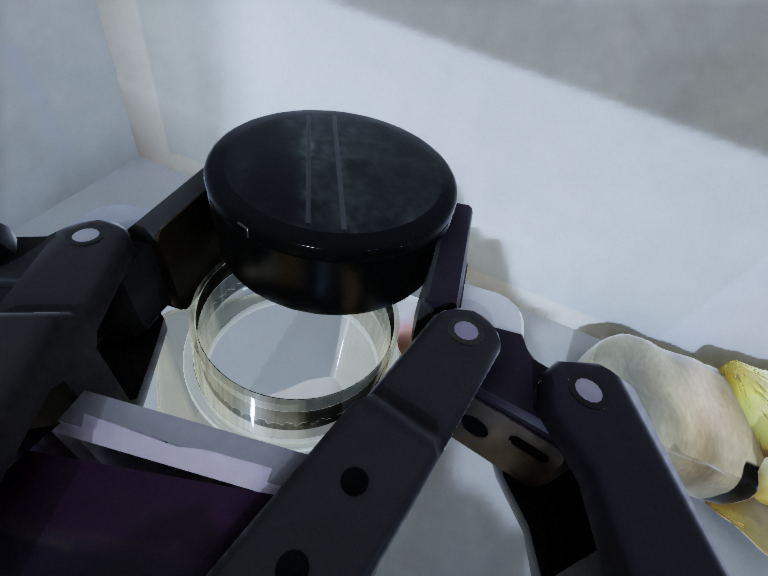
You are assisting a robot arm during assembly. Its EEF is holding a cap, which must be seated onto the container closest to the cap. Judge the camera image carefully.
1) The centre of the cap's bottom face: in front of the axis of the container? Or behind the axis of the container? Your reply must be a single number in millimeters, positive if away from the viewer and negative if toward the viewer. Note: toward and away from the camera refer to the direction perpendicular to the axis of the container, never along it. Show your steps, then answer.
Leading end at (333, 232), container at (301, 308)
Gap along the axis ≈ 8.9 mm
Pushed straight on, it lands at (329, 256)
Its miss has a component of 54.8 px away from the viewer
Scale that way ≈ 2.92 px/mm
Offset = 54.8 / 2.92 = 18.8 mm
Answer: +18.8
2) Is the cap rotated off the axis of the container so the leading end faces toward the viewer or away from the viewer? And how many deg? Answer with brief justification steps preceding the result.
If it were straight, the cap would be seen about 49° from end-on
It's seen about 50° from end-on
Its top leans 50 - 49 = 1° away from the viewer, so its leading end points toward the viewer
Answer: Toward, 1°
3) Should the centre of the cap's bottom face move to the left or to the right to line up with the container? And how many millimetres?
Left, 5.5 mm
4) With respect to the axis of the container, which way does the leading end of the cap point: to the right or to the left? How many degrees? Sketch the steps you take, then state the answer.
Leading end at (333, 232)
10 mm back along its center line: (335, 199)
If it were straight, that would be at (338, 200)
The difference has a component of 2.8 px to the left
At about 4.27 px/mm, that's 2.8 / 4.27 = 0.7 mm
Its top leans asin(0.7 / 10) = 4° that way, so its leading end points to the right
Answer: Right, 4°
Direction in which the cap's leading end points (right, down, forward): [-0.15, 0.66, 0.73]
